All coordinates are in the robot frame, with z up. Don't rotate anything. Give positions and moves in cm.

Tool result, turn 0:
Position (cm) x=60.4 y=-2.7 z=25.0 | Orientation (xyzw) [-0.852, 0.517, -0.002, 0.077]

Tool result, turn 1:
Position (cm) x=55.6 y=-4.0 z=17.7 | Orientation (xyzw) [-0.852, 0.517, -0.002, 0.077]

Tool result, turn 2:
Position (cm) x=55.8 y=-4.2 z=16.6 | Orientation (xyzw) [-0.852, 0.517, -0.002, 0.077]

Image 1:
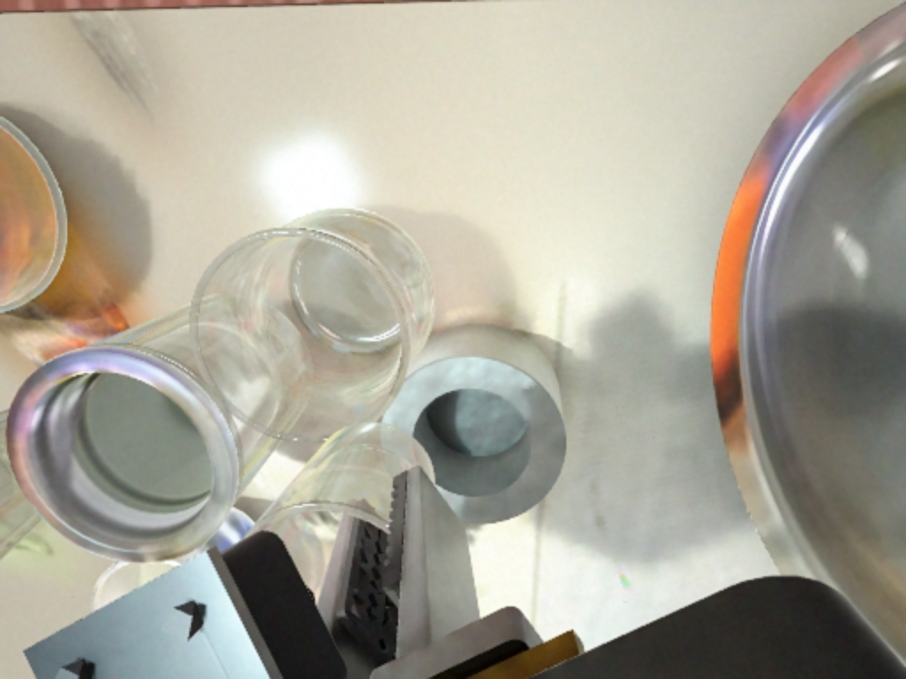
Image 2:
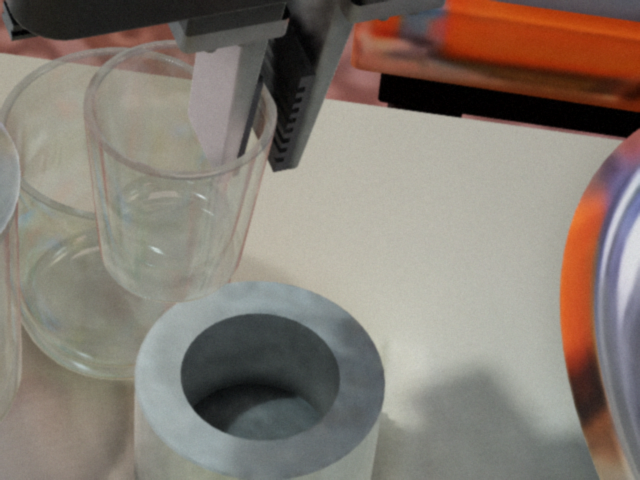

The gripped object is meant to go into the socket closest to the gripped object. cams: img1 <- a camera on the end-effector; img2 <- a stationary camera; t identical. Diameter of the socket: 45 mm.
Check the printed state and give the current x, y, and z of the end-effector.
x=55.8 y=-4.2 z=16.6
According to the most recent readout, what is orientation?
[-0.852, 0.517, -0.002, 0.077]
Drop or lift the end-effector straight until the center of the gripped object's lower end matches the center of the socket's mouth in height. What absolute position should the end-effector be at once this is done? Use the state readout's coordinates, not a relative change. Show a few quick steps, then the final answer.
Now at x=55.8 y=-4.2 z=16.6
Move by x=0.0 y=0.0 z=-3.9
x: 55.8 + 0.0 = 55.8
y: -4.2 + 0.0 = -4.2
z: 16.6 - 3.9 = 12.7
=> x=55.8 y=-4.2 z=12.7
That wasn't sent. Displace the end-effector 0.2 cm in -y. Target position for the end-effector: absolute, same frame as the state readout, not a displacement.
x=55.8 y=-4.4 z=16.6
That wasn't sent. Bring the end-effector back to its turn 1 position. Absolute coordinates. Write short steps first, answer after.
Now at x=55.8 y=-4.2 z=16.6
Move by x=-0.2 y=0.2 z=1.1
x: 55.8 - 0.2 = 55.6
y: -4.2 + 0.2 = -4.0
z: 16.6 + 1.1 = 17.7
=> x=55.6 y=-4.0 z=17.7
